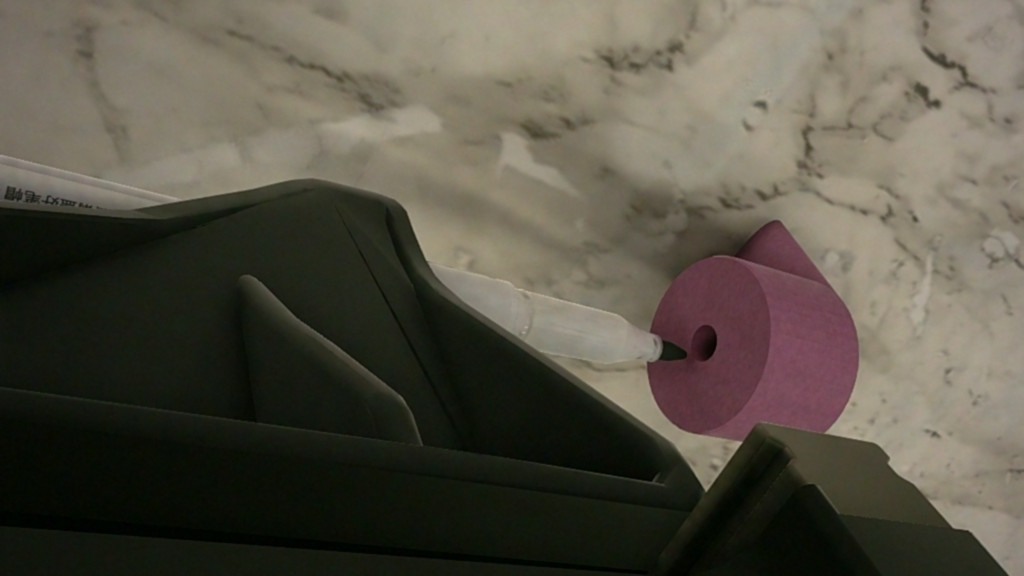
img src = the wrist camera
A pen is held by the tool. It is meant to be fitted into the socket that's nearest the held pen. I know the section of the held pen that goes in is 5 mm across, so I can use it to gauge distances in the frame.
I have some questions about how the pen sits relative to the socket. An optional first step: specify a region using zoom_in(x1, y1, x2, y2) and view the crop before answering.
zoom_in(540, 250, 760, 470)
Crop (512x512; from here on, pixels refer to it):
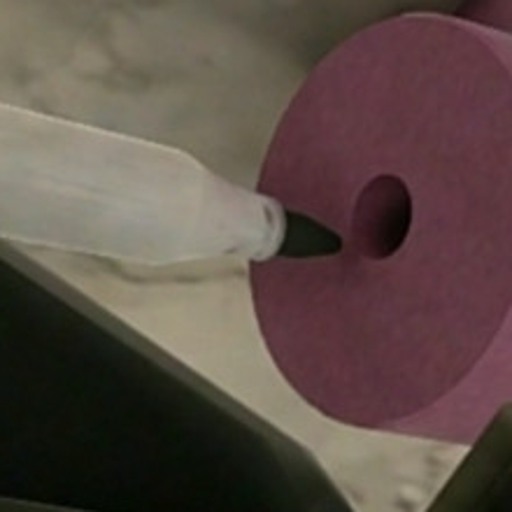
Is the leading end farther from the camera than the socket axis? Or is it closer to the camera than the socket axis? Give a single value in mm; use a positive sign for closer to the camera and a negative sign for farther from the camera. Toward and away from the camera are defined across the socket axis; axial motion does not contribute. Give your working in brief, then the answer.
Leading end at (339, 245), socket at (381, 216)
Gap along the axis ≈ 0.5 mm
Pushed straight in, it lands at (344, 246)
Its miss has a component of 29.9 px farther from the camera
Scale that way ≈ 9.4 px/mm
Offset = 29.9 / 9.4 = 3.2 mm
Final answer: -3.2
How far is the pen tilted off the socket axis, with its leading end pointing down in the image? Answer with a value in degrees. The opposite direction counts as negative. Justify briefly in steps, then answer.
Leading end at (339, 245)
20 mm back along its center line: (116, 196)
If it were straight, that would be at (116, 196)
The difference has a component of 0.0 px up in the image
At about 14.82 px/mm, that's 0.0 / 14.82 = 0.0 mm
Its tail end leans asin(0.0 / 20) = 0° that way
Final answer: 0
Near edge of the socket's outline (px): (411, 223)
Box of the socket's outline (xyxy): [351, 173, 412, 260]
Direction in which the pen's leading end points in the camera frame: [0.84, 0.20, 0.50]
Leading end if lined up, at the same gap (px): (376, 215)
